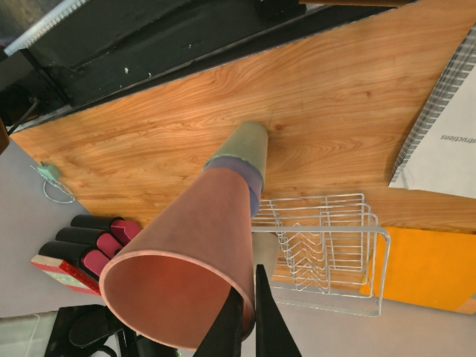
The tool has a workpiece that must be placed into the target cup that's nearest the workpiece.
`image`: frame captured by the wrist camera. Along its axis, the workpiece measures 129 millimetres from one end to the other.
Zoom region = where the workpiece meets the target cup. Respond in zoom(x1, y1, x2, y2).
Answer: zoom(60, 30, 350, 320)
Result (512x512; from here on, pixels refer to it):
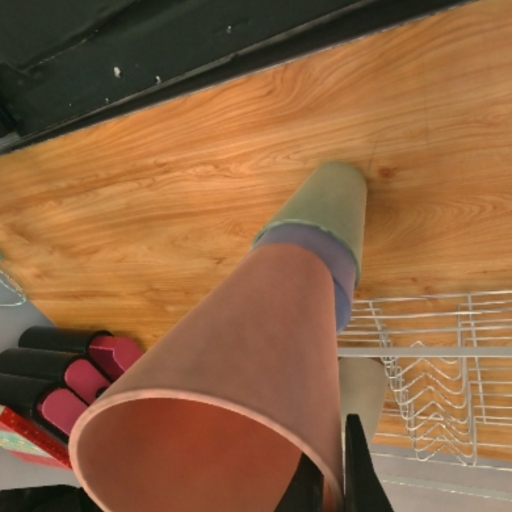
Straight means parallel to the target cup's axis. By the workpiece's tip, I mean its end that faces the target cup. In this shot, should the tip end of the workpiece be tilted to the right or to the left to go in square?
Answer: It should be tilted to the right.
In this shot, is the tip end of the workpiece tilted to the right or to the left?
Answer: It's tilted to the left.
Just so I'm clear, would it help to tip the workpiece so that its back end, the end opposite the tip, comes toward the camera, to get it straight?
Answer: No
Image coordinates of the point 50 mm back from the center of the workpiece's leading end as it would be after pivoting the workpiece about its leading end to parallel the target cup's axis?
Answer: (256, 349)
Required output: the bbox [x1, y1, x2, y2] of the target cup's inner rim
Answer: [234, 256, 346, 339]
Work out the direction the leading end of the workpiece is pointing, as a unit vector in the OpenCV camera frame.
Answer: [0.13, -0.45, 0.88]
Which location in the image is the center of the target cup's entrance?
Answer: (289, 301)
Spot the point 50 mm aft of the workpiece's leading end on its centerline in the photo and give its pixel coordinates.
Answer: (266, 335)
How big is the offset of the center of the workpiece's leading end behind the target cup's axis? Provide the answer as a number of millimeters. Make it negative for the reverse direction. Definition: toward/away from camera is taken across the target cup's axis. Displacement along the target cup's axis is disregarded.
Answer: -24.3
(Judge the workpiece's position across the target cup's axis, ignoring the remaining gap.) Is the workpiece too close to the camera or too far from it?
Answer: Too close
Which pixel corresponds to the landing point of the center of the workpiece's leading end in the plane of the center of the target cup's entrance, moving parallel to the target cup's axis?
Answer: (290, 276)
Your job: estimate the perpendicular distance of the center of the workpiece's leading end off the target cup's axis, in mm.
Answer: 25.2 mm
